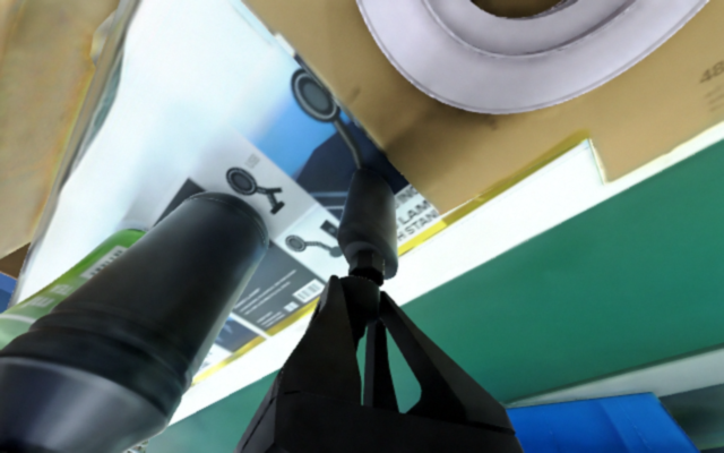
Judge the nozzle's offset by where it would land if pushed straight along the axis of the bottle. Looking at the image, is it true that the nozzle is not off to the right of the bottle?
Yes
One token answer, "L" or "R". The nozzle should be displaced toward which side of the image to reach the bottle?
R
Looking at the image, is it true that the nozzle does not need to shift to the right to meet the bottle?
No
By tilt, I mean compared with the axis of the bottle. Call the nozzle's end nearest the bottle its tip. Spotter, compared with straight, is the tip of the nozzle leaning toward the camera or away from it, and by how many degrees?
Toward the camera, 14°
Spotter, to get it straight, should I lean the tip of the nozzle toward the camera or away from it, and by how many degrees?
Away from the camera, 14°
